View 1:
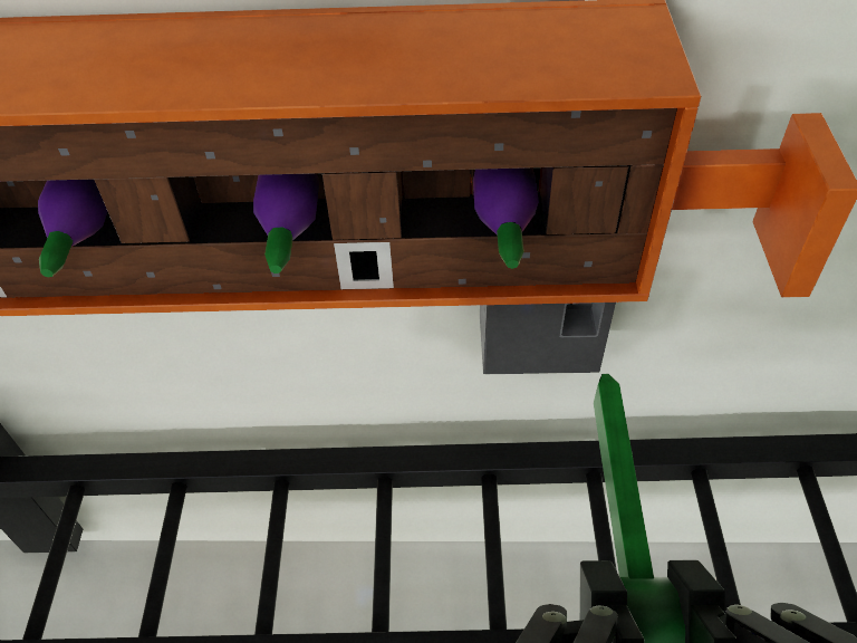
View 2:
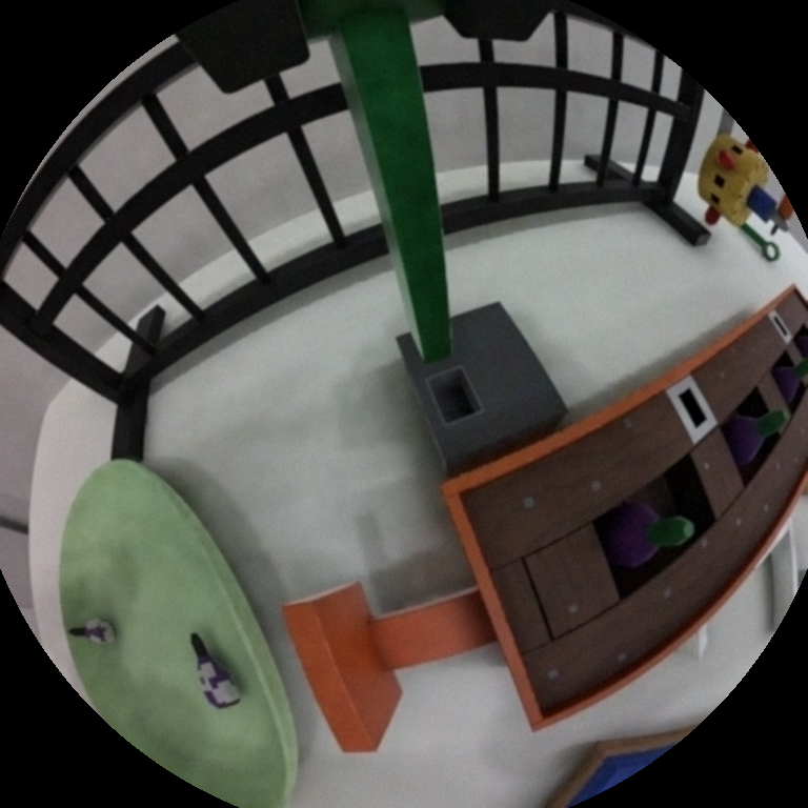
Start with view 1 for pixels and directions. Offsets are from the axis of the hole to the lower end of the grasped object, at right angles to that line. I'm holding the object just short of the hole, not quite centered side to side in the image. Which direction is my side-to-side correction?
Leftward.
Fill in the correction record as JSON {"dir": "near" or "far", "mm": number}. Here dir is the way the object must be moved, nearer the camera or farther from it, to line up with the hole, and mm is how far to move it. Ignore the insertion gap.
{"dir": "near", "mm": 2.3}
